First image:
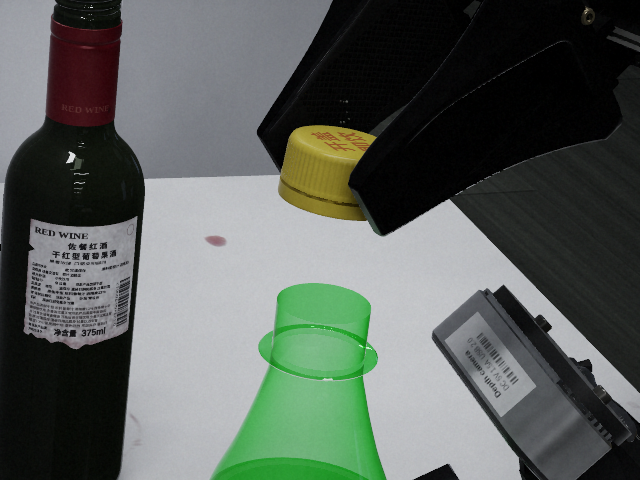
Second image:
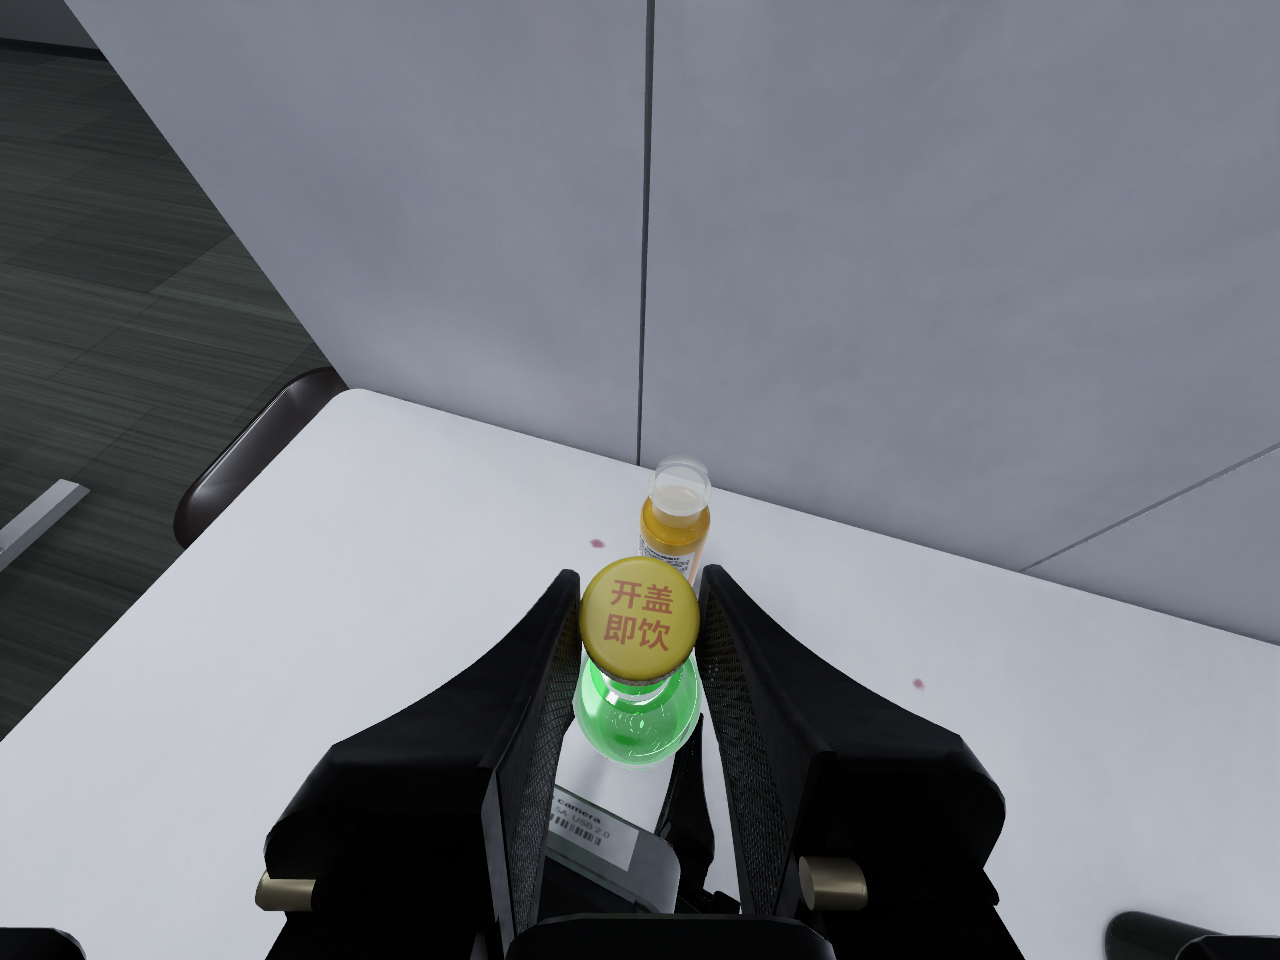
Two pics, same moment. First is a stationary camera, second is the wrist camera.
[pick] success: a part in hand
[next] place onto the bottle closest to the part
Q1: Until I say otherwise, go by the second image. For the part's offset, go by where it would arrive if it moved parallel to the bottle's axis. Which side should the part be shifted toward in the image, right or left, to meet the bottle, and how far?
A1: Left, 0.7 mm
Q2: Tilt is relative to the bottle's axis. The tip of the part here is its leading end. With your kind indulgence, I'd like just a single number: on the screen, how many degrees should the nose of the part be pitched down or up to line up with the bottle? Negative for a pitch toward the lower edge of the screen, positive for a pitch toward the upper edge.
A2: -6°
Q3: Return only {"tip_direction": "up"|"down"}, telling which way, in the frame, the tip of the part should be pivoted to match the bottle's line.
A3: {"tip_direction": "down"}
